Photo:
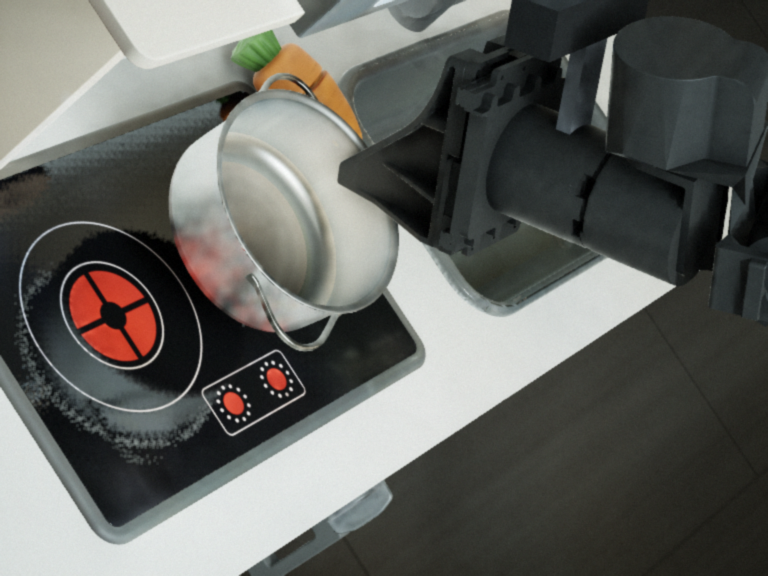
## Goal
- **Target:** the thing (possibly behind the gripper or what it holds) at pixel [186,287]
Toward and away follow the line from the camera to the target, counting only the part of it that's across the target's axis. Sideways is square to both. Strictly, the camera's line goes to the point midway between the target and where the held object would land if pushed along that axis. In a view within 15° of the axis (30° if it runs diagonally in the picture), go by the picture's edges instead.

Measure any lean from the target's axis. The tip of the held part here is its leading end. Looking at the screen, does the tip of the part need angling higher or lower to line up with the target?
Lower
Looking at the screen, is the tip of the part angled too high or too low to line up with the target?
Too high
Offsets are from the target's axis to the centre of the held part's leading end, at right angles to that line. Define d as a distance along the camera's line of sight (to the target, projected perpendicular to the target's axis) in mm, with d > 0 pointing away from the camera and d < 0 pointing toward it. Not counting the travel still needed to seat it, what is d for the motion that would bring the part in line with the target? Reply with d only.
-18.1
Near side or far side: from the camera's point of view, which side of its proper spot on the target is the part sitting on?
Far side
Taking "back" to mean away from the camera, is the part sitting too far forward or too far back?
too far back
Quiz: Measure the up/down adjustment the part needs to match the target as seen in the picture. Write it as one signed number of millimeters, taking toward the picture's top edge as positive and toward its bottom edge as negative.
-0.8 mm
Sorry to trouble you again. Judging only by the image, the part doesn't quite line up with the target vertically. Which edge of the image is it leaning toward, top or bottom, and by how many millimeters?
Top, 0.8 mm
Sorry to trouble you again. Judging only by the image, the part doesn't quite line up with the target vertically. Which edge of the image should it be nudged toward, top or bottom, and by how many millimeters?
Bottom, 0.8 mm
